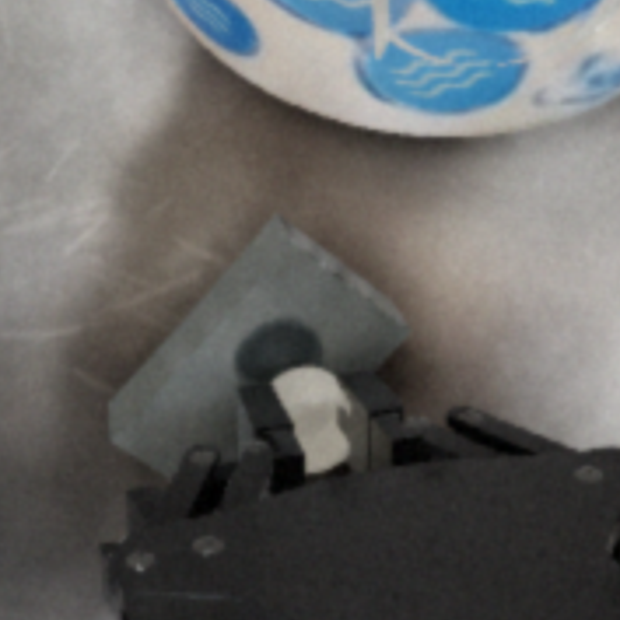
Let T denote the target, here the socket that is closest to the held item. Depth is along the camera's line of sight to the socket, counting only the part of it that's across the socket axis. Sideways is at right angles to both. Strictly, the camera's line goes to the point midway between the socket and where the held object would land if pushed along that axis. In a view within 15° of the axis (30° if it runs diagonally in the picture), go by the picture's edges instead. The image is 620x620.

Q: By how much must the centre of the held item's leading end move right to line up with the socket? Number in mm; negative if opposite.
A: -1.0
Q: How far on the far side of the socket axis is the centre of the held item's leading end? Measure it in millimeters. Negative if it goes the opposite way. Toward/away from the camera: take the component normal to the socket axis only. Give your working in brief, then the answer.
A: Leading end at (300, 403), socket at (279, 360)
Gap along the axis ≈ 0.6 mm
Pushed straight in, it lands at (299, 401)
Its miss has a component of 45.8 px away from the camera
Scale that way ≈ 3.96 px/mm
Offset = 45.8 / 3.96 = 11.6 mm
Final answer: 11.6
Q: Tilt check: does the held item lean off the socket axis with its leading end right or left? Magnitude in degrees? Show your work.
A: Leading end at (300, 403)
10 mm back along its center line: (311, 425)
If it were straight, that would be at (309, 426)
The difference has a component of 2.6 px right
At about 4.89 px/mm, that's 2.6 / 4.89 = 0.5 mm
Its tail end leans asin(0.5 / 10) = 3° that way, so its leading end points left
Final answer: left, 3°
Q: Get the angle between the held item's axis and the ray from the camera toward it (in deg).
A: 32°
